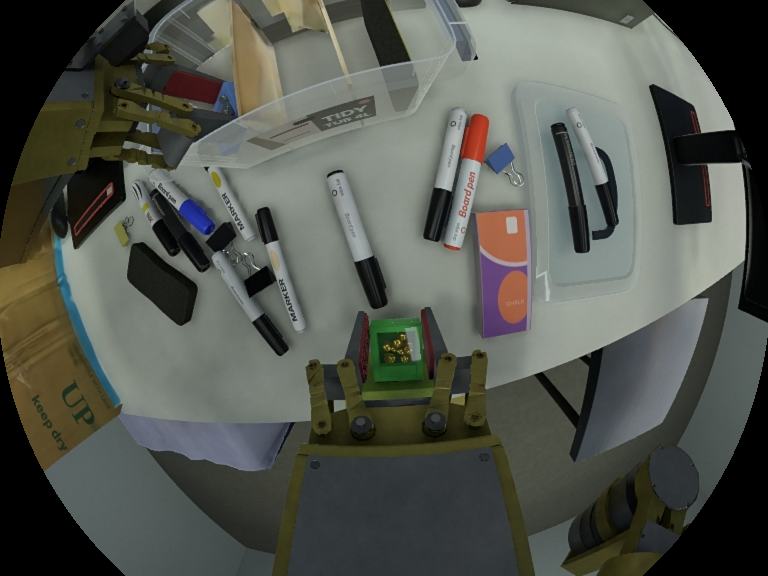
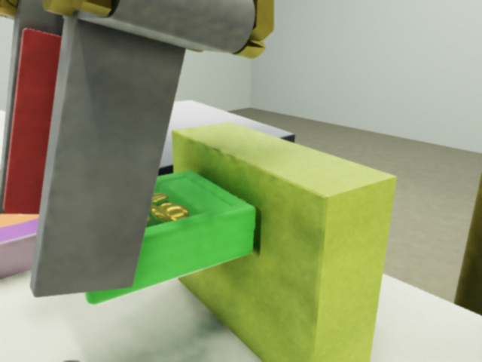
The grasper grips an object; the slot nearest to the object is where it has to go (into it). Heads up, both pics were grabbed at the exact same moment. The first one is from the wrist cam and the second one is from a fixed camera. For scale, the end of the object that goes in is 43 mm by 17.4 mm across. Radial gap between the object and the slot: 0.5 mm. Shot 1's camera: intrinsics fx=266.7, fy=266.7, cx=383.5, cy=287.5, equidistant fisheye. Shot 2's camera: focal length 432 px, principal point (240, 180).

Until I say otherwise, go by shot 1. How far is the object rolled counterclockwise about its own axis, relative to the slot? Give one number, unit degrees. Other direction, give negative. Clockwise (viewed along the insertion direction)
-1

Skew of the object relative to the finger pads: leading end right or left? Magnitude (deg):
0°

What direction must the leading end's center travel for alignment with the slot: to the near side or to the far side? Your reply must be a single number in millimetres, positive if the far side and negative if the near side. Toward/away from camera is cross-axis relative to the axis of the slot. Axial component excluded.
2
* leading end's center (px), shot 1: (398, 376)
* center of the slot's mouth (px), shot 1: (398, 375)
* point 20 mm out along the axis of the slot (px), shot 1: (397, 357)
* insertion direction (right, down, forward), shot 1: [0.09, 0.96, 0.25]
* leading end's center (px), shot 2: (221, 207)
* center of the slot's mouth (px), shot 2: (223, 212)
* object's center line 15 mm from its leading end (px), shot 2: (183, 216)
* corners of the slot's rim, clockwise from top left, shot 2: (192, 171), (261, 209), (259, 260), (193, 214)
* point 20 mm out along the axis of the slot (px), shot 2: (173, 226)
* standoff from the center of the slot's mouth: 1 mm
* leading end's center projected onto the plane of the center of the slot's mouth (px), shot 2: (223, 206)
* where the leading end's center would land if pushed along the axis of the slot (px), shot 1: (398, 377)
